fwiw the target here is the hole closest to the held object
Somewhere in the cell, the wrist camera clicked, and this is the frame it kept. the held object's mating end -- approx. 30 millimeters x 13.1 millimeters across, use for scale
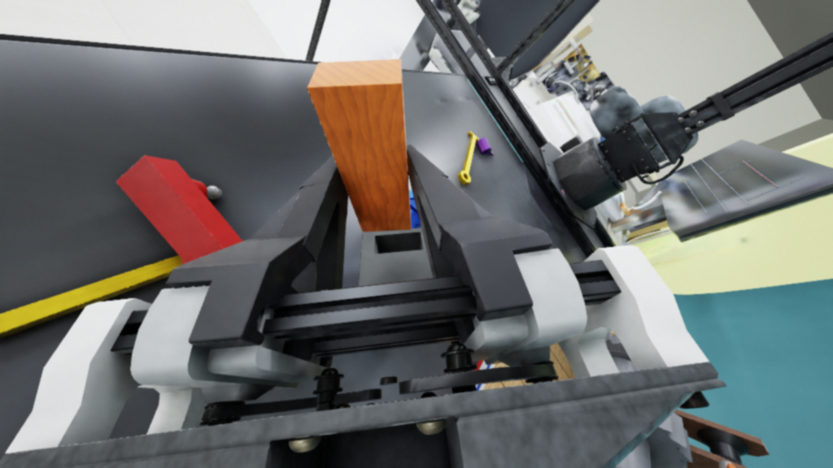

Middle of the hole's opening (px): (398,242)
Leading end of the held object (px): (387,225)
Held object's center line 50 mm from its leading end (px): (374,159)
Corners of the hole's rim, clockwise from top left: (374,235), (420,231), (423,249), (374,253)
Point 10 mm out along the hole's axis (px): (397,233)
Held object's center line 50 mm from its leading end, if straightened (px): (375,150)
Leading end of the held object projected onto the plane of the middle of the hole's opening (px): (391,251)

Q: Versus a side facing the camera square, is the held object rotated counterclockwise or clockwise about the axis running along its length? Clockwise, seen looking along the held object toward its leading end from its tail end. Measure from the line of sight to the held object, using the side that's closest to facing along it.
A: Clockwise

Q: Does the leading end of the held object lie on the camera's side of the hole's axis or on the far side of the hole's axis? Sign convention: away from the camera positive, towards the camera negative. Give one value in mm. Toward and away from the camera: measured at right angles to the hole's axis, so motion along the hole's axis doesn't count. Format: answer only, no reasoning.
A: -7.7

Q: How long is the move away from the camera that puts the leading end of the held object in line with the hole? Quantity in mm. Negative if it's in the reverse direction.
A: 7.7

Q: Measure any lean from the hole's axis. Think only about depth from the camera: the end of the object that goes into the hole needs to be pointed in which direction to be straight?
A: Toward the camera

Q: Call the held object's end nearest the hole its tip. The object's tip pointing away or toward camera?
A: away
